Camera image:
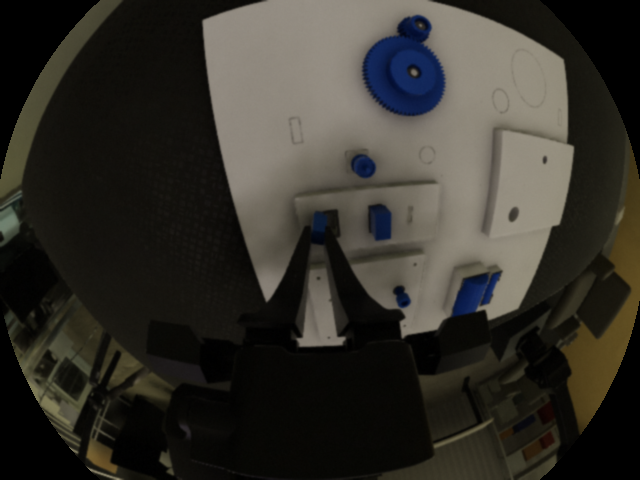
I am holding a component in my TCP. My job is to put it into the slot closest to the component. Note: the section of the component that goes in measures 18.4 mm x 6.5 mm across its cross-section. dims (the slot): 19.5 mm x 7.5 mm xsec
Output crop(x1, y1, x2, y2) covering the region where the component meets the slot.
crop(260, 180, 360, 280)
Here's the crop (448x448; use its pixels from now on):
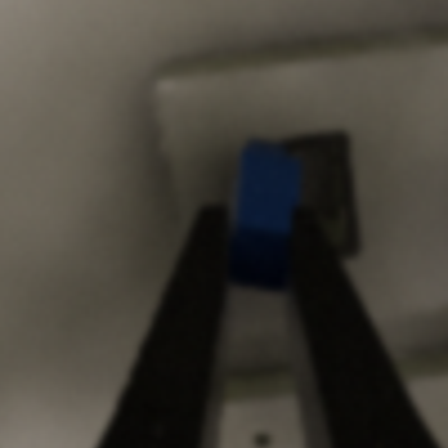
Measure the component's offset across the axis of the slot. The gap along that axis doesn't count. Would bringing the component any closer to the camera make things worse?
Yes
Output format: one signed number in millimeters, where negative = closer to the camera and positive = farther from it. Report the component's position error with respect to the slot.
-3.8
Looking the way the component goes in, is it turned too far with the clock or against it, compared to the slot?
With it
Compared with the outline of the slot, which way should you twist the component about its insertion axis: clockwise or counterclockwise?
Twist it counterclockwise.
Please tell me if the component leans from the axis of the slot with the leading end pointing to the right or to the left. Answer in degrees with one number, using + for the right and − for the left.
-1
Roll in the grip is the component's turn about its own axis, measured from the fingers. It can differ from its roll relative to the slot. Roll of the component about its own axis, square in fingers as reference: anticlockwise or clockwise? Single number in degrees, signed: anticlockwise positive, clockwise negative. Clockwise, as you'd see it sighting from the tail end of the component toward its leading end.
-12
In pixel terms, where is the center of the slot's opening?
[320, 199]
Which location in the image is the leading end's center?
[256, 190]
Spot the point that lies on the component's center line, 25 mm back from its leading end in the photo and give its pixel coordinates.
[260, 256]
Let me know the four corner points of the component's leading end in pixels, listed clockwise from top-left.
[248, 136], [286, 143], [263, 241], [226, 235]
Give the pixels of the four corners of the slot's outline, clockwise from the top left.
[292, 150], [336, 145], [346, 246], [304, 251]
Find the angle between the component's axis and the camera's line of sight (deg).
23 degrees
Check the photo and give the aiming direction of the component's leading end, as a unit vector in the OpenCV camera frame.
[-0.04, -0.46, 0.89]
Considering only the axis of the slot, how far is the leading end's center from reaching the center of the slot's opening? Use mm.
1.6 mm
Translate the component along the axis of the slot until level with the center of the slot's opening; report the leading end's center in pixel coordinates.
[255, 186]
